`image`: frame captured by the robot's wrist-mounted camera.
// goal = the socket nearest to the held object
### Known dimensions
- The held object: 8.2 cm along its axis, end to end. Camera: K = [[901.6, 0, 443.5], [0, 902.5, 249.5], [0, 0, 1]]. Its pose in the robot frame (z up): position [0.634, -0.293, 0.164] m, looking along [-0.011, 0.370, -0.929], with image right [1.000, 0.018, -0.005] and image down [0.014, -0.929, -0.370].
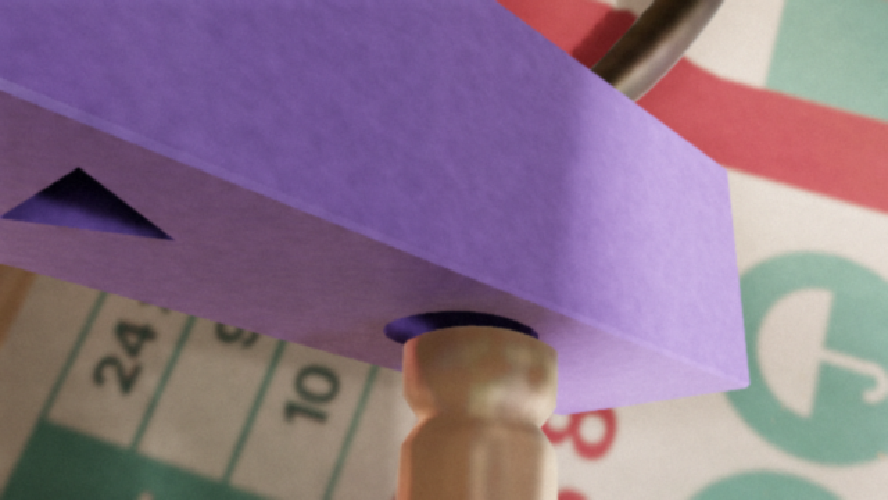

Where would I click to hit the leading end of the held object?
[481, 346]
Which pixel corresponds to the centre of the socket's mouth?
[461, 335]
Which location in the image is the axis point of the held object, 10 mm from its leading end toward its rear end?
[478, 452]
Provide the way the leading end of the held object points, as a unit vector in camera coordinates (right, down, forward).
[0.04, -0.93, 0.37]
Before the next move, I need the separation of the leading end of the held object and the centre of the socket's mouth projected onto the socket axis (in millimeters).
1.9
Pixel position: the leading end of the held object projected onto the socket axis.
[461, 353]
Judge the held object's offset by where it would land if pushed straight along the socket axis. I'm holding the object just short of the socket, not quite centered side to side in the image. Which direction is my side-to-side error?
Rightward.
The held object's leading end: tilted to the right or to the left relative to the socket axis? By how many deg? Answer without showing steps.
1 degree right
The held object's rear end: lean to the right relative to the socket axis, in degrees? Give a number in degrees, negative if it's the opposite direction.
-1
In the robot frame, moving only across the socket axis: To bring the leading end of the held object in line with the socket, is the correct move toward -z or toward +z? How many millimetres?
2.7 mm -z
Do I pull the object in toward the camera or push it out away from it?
Push it out away from the camera, 2.7 mm.
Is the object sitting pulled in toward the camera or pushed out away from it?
Pulled in toward the camera, 2.7 mm.
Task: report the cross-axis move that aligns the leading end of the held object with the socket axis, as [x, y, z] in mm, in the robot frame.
[-1.9, 0.0, -2.7]
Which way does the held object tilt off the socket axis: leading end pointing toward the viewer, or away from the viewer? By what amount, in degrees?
0 degrees
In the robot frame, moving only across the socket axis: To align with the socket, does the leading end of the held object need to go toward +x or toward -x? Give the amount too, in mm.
1.9 mm -x
